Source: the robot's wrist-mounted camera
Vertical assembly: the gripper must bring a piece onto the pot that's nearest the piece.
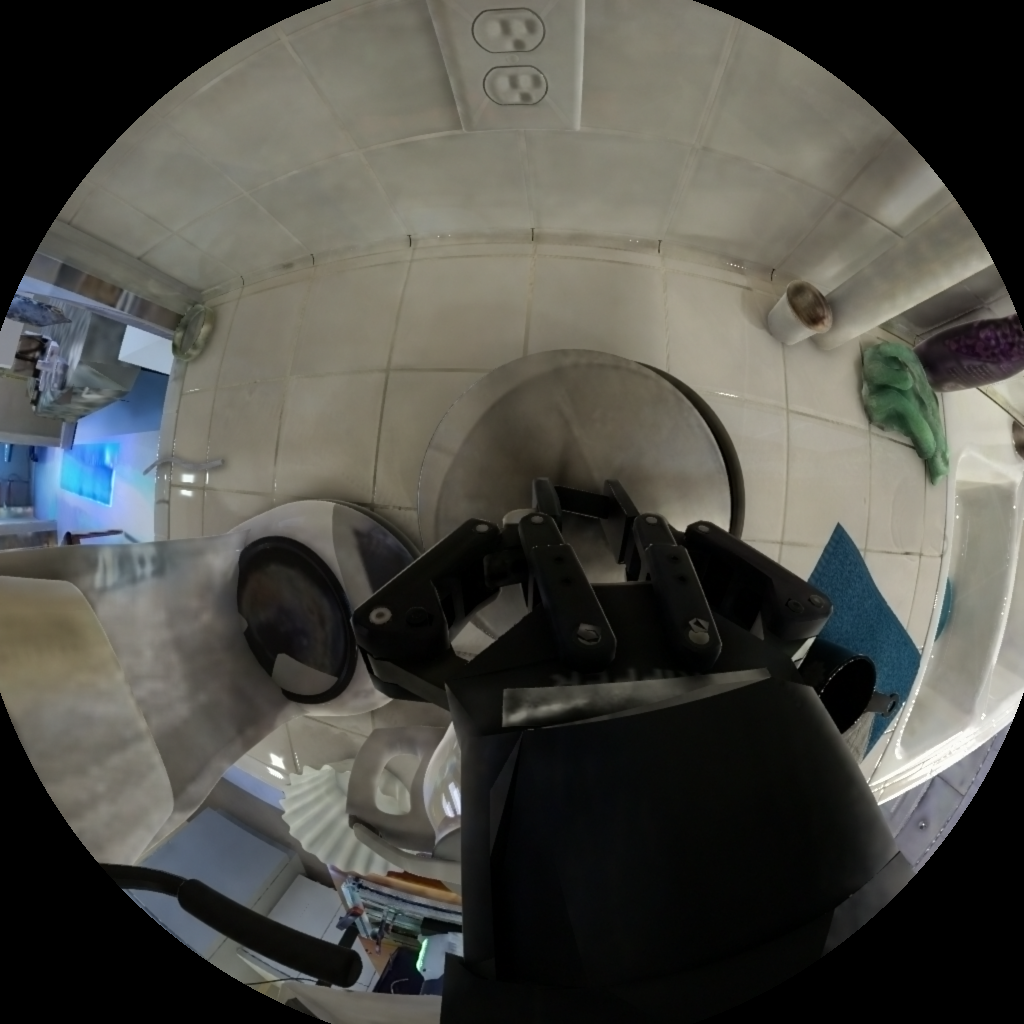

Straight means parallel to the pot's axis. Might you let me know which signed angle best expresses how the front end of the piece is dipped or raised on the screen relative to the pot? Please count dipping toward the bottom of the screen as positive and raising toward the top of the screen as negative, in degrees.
+1.8°
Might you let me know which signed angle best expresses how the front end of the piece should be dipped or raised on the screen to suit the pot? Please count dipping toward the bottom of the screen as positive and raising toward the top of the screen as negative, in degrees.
-1.8°
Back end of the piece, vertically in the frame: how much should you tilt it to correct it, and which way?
1.8°, down
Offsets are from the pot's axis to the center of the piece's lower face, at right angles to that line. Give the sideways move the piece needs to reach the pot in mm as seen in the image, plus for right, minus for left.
+22 mm
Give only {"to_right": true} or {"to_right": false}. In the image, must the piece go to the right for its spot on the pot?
{"to_right": true}
